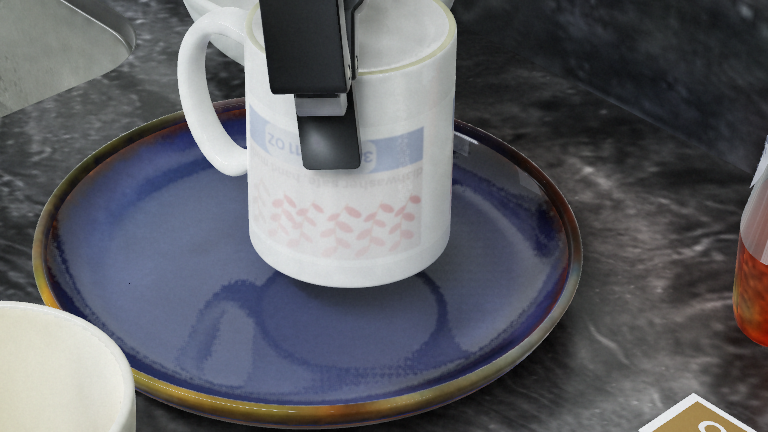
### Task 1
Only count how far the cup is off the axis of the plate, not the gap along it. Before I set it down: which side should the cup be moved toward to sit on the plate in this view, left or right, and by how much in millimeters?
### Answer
Left, 16.4 millimeters
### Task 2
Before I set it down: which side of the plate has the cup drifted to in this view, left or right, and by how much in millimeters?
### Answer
Right, 16.4 millimeters
